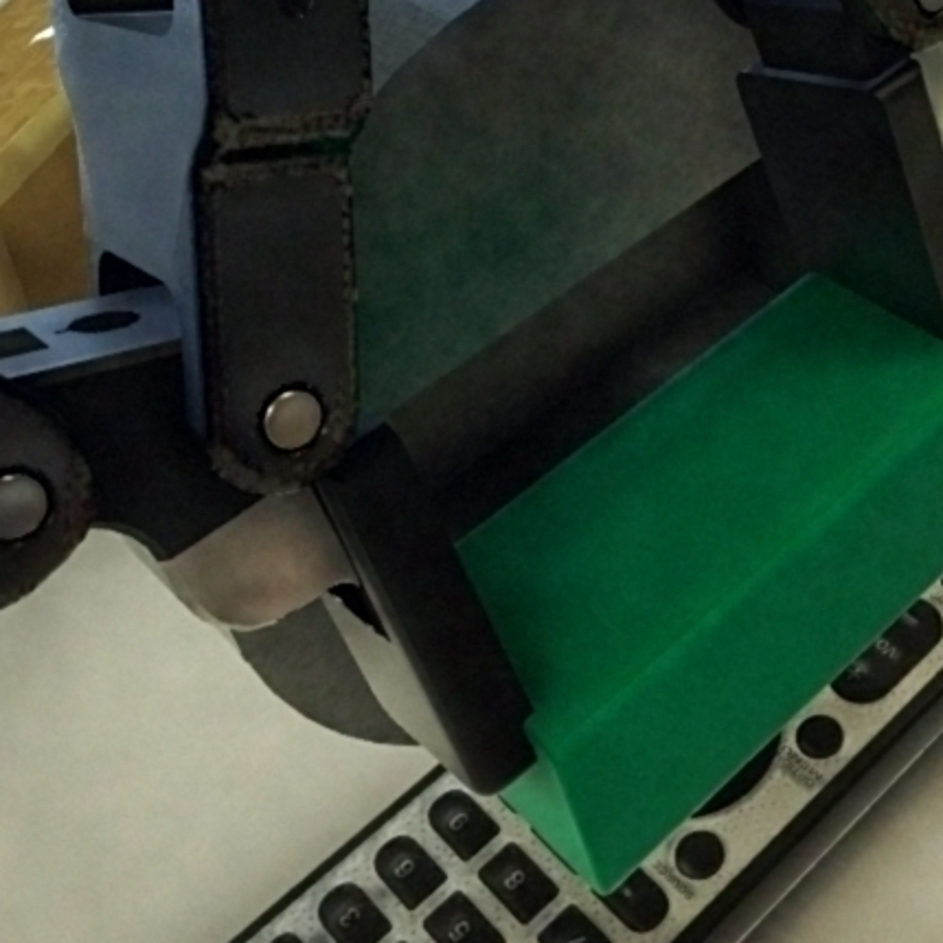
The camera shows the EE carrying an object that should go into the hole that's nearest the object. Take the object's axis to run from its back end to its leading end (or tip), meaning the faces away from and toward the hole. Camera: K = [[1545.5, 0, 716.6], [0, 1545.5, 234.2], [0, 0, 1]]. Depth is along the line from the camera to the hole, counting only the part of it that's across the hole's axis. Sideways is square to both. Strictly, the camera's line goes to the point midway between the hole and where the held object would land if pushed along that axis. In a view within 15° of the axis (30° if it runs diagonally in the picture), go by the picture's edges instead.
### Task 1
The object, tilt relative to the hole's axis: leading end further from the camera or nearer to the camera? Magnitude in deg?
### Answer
Further, 1°

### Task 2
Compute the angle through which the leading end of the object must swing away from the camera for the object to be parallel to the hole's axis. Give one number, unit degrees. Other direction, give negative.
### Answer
-1

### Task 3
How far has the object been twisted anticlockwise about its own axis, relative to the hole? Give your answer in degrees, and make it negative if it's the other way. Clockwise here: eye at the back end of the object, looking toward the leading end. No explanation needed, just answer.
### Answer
1

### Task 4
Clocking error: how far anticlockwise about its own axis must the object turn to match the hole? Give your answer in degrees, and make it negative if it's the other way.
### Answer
-1

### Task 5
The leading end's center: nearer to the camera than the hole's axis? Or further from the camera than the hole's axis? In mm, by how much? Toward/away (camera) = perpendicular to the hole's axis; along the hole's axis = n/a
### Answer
Nearer, 6.1 mm

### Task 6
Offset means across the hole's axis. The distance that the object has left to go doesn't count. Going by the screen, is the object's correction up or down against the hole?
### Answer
The correction is up on the screen.

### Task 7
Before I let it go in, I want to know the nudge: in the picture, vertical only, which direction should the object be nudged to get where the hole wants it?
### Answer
Up

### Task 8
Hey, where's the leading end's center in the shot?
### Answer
(636, 490)

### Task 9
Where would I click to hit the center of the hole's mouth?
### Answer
(623, 360)

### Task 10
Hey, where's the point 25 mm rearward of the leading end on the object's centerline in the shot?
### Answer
(801, 612)

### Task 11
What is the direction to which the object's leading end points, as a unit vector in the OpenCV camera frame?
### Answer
[-0.69, -0.38, 0.62]

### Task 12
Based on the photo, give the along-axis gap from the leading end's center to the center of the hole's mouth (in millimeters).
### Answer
16.8 mm

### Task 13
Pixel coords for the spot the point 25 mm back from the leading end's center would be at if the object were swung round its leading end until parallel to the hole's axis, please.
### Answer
(801, 615)

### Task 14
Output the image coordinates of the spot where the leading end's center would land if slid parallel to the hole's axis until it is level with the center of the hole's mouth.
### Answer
(541, 419)
